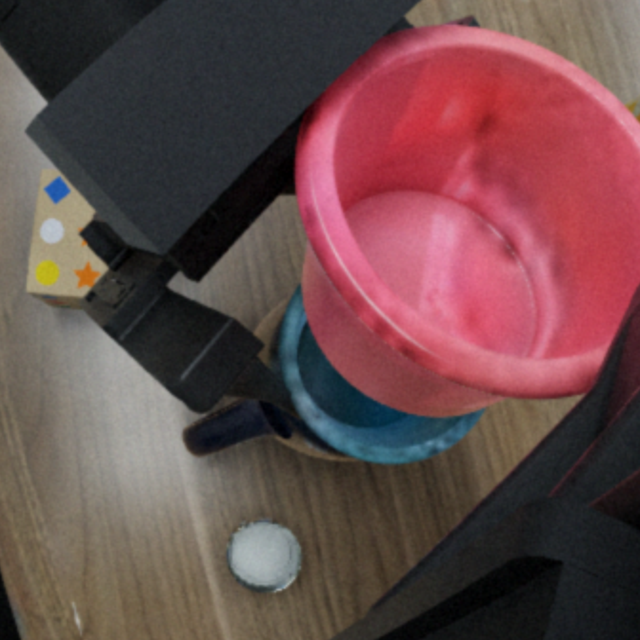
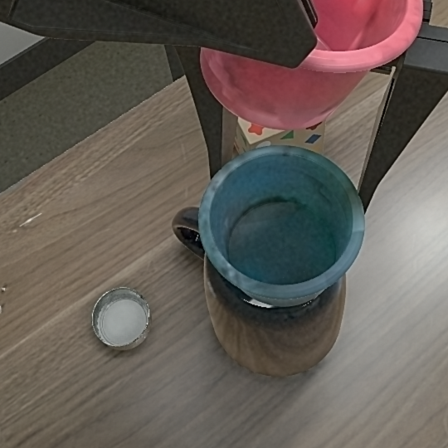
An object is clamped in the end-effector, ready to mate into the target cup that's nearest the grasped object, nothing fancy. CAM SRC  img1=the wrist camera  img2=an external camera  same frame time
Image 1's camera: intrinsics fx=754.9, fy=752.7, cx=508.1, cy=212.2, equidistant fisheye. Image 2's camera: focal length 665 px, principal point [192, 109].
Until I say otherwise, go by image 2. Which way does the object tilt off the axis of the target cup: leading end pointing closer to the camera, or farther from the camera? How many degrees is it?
4° closer
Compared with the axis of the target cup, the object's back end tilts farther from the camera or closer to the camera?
farther
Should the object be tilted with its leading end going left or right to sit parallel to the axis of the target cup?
right
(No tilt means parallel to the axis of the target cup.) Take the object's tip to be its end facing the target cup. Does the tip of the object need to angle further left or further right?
Further right
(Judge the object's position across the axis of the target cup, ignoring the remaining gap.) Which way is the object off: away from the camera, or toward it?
away
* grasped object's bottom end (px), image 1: [424, 297]
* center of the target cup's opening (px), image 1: [393, 350]
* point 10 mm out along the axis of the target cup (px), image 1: [401, 348]
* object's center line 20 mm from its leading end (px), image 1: [458, 255]
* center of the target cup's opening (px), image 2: [280, 215]
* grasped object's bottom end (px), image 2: [272, 70]
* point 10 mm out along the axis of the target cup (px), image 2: [279, 206]
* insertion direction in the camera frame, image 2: [0.12, 0.53, 0.84]
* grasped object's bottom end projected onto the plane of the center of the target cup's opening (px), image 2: [275, 182]
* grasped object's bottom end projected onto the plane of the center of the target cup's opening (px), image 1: [346, 332]
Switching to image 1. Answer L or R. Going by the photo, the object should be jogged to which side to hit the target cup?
R
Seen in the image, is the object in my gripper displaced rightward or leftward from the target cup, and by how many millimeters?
Leftward, 16 mm
